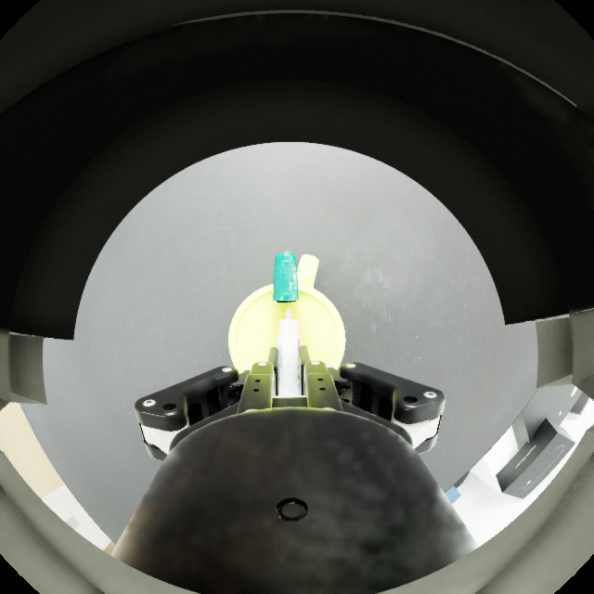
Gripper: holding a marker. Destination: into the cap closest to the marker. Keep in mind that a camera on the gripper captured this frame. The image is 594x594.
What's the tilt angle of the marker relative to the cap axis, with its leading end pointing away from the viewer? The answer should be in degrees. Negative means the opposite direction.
0
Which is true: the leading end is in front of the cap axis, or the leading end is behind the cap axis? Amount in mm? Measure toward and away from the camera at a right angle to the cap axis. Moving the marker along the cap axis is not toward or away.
Hard to tell from this view: somewhere between 9.0 mm in front and 20.0 mm behind. A closer look or another angle would help.
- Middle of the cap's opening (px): [285, 301]
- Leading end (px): [288, 308]
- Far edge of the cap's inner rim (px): [285, 302]
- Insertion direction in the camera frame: [-0.02, -0.99, 0.11]
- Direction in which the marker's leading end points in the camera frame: [-0.02, -0.99, 0.11]
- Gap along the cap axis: 4.9 mm
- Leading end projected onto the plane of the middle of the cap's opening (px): [288, 301]
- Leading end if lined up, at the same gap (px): [285, 308]
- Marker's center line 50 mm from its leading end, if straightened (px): [289, 381]
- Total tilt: 0°
